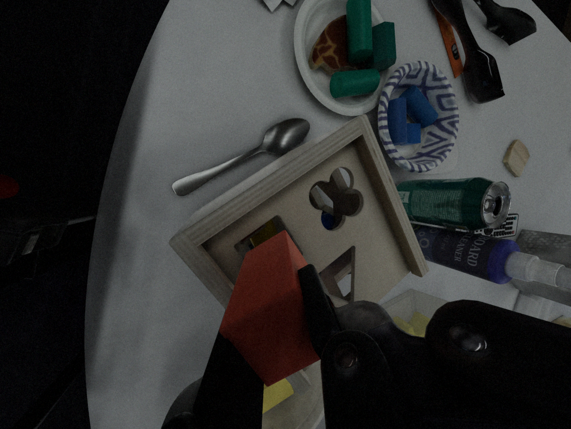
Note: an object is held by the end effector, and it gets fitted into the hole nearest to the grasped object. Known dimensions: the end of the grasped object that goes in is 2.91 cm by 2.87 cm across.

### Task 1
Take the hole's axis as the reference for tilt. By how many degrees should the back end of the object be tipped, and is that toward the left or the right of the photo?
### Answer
16.8°, toward the right.
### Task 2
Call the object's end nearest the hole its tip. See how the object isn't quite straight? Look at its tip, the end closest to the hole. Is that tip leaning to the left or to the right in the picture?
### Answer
Right
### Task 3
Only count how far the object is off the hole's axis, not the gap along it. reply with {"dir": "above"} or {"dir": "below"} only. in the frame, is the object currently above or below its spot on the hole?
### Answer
{"dir": "below"}
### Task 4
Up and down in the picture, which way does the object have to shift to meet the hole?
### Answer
Up
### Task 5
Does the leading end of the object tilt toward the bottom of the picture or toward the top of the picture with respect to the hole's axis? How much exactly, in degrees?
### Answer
5.9 degrees up
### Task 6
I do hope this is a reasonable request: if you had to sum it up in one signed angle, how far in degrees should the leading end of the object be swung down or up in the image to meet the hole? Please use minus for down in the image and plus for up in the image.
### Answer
-5.9°
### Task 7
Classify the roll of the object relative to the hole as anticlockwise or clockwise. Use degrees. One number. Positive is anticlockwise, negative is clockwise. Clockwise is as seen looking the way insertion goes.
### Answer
0.6
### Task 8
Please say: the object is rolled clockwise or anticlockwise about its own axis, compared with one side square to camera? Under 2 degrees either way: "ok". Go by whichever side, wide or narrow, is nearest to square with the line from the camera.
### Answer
Anticlockwise
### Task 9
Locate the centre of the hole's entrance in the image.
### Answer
(270, 250)
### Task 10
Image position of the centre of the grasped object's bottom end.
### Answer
(277, 259)
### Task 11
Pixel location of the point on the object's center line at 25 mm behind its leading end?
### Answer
(278, 281)
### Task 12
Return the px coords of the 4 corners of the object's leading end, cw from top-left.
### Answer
(245, 252), (284, 228), (309, 265), (271, 287)
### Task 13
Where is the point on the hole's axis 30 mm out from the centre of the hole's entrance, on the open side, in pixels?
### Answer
(286, 267)
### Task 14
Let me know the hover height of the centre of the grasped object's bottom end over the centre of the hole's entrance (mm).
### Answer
7.8
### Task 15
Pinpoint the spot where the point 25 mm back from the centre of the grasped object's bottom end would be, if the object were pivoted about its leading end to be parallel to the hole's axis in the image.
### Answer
(292, 275)
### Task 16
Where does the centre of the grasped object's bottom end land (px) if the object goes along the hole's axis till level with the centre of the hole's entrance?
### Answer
(274, 255)
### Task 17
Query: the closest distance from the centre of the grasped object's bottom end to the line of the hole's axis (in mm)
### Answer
4.1
